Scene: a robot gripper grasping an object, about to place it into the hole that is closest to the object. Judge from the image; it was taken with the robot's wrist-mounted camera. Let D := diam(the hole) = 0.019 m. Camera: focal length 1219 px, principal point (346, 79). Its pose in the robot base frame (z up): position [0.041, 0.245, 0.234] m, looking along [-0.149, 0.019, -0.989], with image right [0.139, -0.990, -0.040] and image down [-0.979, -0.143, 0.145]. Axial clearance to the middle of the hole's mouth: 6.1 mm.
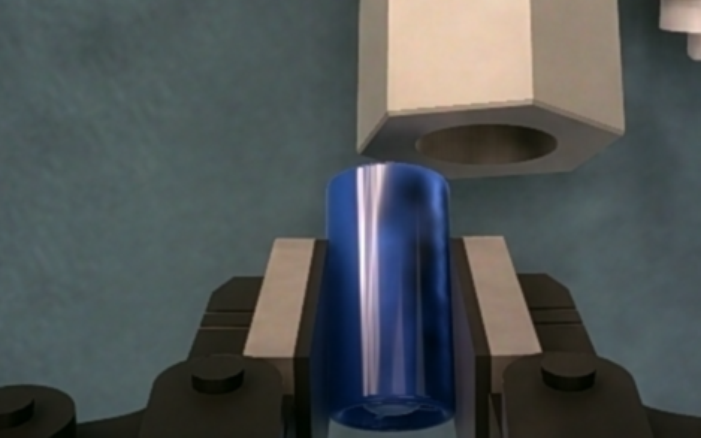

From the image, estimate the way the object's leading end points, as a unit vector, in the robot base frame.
[0.77, 0.14, -0.62]
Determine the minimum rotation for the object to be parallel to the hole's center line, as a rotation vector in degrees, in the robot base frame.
[1, -10, -1]
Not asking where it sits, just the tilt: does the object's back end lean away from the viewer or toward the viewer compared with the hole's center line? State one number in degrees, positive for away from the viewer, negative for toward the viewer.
-10.2
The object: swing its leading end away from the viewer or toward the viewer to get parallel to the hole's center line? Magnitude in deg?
Toward, 10.2°
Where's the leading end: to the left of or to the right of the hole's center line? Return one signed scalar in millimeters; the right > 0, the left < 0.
-13.2
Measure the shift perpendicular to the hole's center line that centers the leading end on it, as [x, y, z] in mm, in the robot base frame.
[1.9, -13.0, 0.1]
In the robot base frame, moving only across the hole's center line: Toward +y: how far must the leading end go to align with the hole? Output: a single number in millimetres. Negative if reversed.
-13.0
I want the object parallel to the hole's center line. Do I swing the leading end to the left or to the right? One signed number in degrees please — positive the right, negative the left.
+2.0
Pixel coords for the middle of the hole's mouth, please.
(486, 145)
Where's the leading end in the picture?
(387, 188)
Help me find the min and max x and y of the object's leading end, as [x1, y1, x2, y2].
[326, 161, 448, 213]
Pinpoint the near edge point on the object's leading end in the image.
(384, 161)
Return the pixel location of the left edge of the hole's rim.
(415, 145)
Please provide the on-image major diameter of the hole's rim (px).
143 px
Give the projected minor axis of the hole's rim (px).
41 px
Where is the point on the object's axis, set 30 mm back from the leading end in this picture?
(392, 415)
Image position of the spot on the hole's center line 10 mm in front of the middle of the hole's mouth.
(487, 218)
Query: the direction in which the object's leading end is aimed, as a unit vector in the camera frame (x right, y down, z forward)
[0.00, -0.87, 0.50]
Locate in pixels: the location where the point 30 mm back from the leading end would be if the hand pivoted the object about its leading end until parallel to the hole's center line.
(385, 423)
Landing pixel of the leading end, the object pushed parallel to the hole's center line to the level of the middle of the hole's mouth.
(387, 144)
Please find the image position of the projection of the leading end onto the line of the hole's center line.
(487, 189)
